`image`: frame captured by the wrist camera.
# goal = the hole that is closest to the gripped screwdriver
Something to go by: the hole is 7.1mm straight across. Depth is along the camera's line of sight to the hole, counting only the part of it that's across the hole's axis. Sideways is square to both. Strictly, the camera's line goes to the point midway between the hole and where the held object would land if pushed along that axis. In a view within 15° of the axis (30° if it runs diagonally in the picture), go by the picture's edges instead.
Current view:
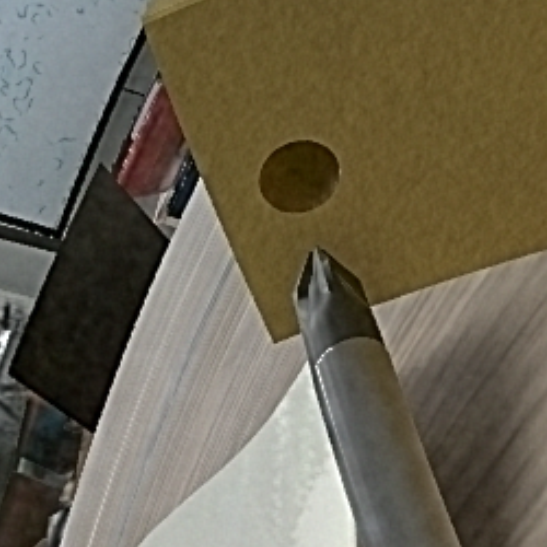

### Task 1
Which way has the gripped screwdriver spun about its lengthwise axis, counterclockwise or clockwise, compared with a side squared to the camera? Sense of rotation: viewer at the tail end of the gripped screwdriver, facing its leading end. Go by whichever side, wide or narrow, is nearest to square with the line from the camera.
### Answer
Counterclockwise
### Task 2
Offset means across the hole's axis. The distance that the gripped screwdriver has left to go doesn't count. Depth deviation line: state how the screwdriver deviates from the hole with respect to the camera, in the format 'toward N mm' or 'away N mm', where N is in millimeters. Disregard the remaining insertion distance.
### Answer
away 4.5 mm
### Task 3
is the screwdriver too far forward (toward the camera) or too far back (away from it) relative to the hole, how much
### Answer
too far back, 4.5 mm
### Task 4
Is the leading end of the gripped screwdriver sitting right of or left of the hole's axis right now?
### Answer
Right
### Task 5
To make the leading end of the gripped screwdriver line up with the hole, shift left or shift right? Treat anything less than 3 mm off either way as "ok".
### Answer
ok
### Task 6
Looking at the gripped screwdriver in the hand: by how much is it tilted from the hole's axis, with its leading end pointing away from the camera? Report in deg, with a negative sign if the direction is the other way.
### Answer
-6
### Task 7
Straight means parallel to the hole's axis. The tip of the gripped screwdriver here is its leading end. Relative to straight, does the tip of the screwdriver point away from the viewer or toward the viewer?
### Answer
toward
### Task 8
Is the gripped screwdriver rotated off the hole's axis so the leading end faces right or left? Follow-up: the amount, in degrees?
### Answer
Left, 12°
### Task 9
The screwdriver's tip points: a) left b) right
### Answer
a
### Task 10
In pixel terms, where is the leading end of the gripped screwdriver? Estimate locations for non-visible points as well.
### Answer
(316, 251)
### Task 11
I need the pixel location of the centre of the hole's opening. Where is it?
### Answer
(299, 177)
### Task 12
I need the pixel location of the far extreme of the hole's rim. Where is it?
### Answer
(296, 213)
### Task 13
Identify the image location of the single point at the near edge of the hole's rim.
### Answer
(303, 139)
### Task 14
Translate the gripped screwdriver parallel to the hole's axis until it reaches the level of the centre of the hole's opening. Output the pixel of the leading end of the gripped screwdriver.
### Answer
(318, 222)
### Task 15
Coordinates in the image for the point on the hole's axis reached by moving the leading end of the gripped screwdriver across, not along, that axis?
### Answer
(296, 205)
